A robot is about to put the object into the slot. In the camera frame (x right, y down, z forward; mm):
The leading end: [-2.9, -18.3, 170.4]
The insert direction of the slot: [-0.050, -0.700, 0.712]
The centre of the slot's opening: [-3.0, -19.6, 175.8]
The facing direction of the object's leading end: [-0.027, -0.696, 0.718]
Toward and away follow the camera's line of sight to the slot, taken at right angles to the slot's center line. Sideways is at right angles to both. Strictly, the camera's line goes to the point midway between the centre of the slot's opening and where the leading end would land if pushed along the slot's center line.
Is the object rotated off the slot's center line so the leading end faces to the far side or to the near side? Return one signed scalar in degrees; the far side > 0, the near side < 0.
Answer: 0.4

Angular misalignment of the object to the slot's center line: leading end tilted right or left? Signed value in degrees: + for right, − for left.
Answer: 1.3

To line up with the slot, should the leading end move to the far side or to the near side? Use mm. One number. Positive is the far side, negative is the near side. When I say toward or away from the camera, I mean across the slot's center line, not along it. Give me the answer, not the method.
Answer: 2.9
